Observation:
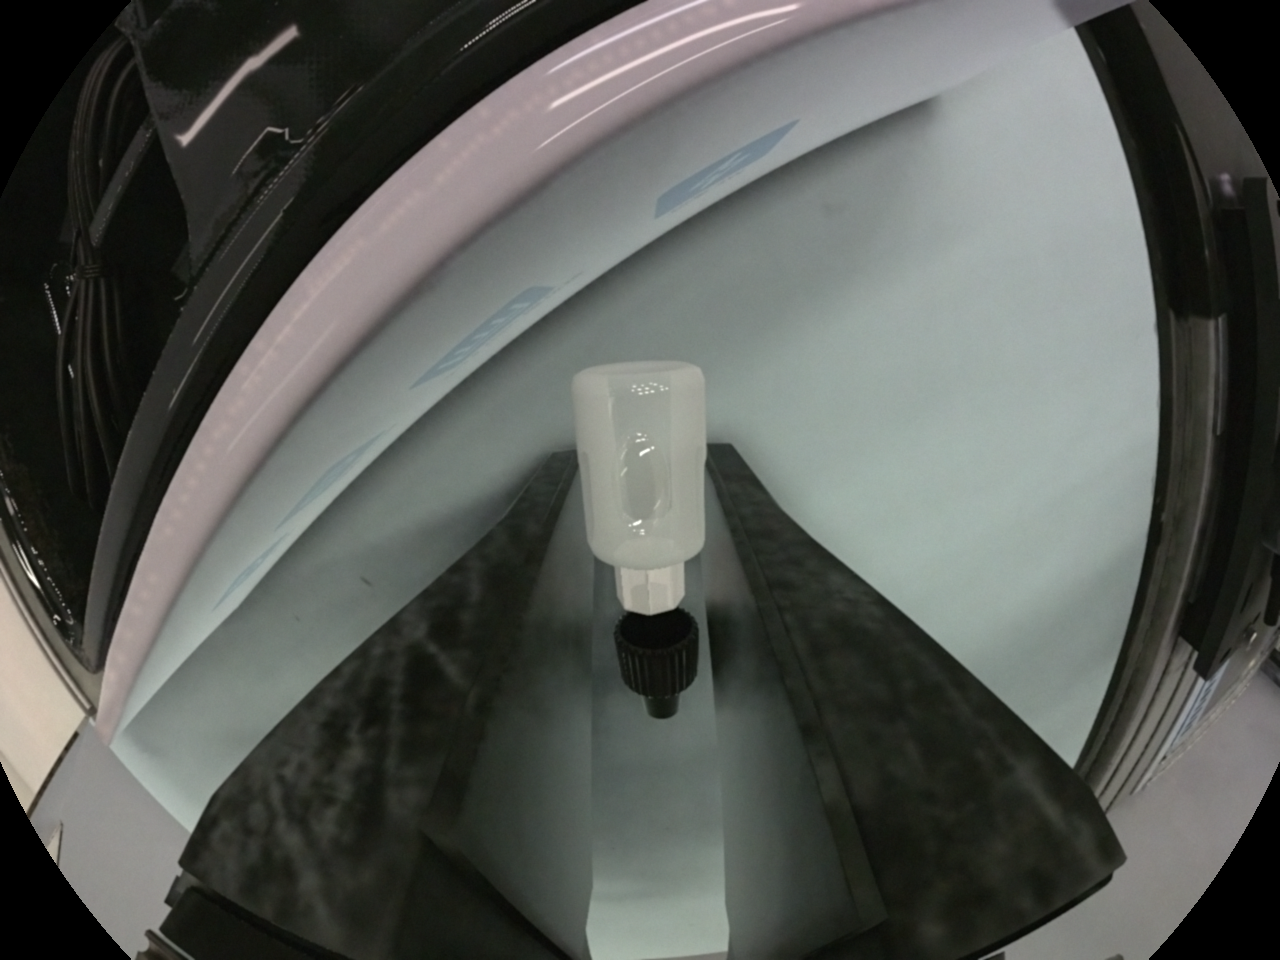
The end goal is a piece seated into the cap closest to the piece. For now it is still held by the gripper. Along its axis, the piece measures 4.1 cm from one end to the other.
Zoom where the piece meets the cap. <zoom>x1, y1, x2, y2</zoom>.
<zoom>500, 340, 890, 730</zoom>
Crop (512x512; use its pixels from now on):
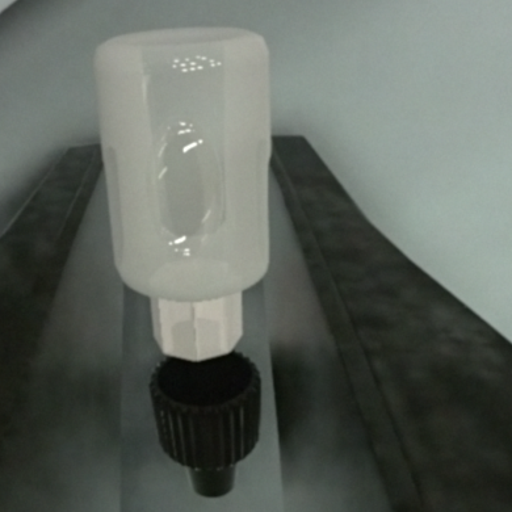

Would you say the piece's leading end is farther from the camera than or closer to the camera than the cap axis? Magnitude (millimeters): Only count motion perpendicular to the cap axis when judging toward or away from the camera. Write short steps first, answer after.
Leading end at [198, 335], cap at [204, 375]
Gap along the axis ≈ 6.9 mm
Pushed straight in, it lands at [201, 374]
Its miss has a component of 1.7 px farther from the camera
Scale that way ≈ 4.16 px/mm
Offset = 1.7 / 4.16 = 0.4 mm
So: 0.4 mm farther

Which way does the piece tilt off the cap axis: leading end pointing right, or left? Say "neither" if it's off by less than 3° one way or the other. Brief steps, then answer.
Leading end at [198, 335]
30 mm back along its center line: [185, 124]
If it were straight, that would be at [180, 125]
The difference has a component of 5.1 px right
At about 8.29 px/mm, that's 5.1 / 8.29 = 0.6 mm
Its rear end leans asin(0.6 / 30) = 1° that way, so its leading end points left
So: neither

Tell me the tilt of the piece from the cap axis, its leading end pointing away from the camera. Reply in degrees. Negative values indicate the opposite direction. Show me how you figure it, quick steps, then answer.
Leading end at [198, 335]
30 mm back along its center line: [185, 124]
If it were straight, that would be at [180, 125]
The difference has a component of 0.7 px farther from the camera
At about 2.12 px/mm, that's 0.7 / 2.12 = 0.3 mm
Its rear end leans asin(0.3 / 30) = 1° that way, so its leading end points closer to the camera
So: -1
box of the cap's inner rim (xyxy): [157, 348, 251, 406]
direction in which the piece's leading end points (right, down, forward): [0.06, 0.94, 0.33]
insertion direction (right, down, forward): [0.08, 0.94, 0.34]
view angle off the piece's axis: 57°
